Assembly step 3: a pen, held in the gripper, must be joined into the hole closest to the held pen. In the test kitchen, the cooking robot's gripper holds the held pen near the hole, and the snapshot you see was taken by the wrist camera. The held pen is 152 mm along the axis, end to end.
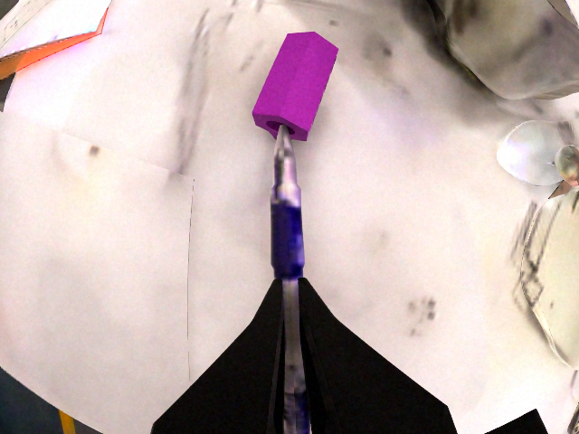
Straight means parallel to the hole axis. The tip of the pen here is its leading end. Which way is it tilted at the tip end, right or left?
left
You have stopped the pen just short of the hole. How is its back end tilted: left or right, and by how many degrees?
Right, 21°
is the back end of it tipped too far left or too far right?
right
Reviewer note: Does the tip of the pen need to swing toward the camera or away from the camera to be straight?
The tip needs to swing 4° toward the camera.
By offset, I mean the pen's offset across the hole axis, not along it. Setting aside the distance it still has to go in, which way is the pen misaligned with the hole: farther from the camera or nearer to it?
Nearer
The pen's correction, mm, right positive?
-0.8 mm
